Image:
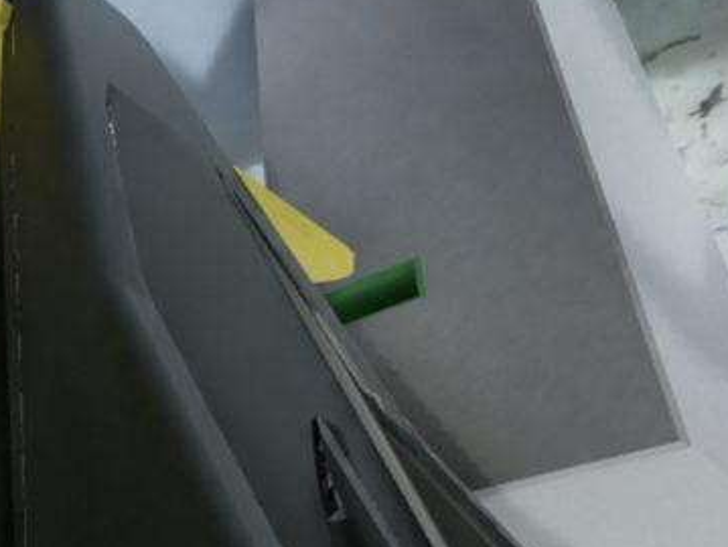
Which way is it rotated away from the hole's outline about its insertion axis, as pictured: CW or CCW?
CW

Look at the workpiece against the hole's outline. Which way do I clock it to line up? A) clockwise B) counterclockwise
B

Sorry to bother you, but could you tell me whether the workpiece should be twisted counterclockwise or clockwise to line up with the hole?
Counterclockwise

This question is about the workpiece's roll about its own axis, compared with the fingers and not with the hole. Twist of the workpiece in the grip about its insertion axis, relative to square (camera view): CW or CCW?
CW

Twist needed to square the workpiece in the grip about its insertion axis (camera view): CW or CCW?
CCW

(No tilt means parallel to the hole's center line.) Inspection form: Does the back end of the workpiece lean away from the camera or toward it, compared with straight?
The back end leans 11.9° toward the camera.

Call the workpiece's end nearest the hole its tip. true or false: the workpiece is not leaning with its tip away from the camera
false
